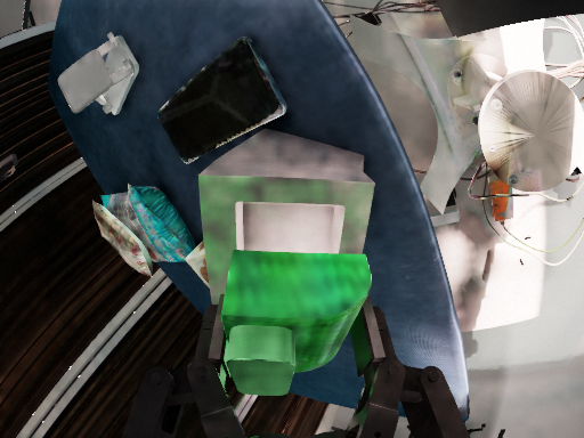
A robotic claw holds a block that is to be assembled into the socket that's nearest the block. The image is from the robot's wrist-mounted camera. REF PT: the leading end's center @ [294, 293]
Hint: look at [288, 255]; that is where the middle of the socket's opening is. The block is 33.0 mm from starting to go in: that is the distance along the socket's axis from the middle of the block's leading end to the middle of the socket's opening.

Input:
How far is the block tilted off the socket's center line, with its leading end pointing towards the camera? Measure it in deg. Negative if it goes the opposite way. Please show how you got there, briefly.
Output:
Leading end at [294, 293]
30 mm back along its center line: [296, 344]
If it were straight, that would be at [297, 335]
The difference has a component of 10.3 px away from the camera
At about 1.34 px/mm, that's 10.3 / 1.34 = 7.7 mm
Its tail end leans asin(7.7 / 30) = 15° that way, so its leading end points towards the camera
=> 15
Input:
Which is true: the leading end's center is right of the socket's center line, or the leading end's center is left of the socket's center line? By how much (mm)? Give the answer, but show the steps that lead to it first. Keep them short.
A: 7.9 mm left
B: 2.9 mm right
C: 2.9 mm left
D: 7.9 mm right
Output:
Leading end at [294, 293], socket at [288, 255]
Gap along the axis ≈ 33.0 mm
Pushed straight in, it lands at [292, 260]
Its miss has a component of 4.5 px right
Scale that way ≈ 1.57 px/mm
Offset = 4.5 / 1.57 = 2.9 mm
=> B
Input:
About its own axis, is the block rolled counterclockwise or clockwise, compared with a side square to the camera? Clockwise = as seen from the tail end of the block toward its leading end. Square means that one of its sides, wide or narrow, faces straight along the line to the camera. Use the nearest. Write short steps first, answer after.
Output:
Across its leading end, its midline runs from [237, 290] to [350, 294]
Square to the camera, that would run from [238, 294] to [351, 291]
So it's rolled about 6° clockwise
=> Clockwise
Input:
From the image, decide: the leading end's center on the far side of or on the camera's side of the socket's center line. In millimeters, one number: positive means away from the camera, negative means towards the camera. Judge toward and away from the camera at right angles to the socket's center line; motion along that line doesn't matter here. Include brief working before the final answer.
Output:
Leading end at [294, 293], socket at [288, 255]
Gap along the axis ≈ 33.0 mm
Pushed straight in, it lands at [292, 260]
Its miss has a component of 5.4 px away from the camera
Scale that way ≈ 1.32 px/mm
Offset = 5.4 / 1.32 = 4.1 mm
=> 4.1
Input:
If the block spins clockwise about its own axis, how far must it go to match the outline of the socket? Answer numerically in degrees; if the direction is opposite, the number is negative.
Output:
-1
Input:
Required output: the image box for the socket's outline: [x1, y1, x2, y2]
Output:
[235, 200, 346, 297]
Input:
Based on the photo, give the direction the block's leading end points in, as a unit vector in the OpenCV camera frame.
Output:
[-0.02, -0.63, 0.77]
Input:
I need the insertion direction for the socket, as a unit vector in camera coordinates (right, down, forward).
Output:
[-0.03, -0.41, 0.91]
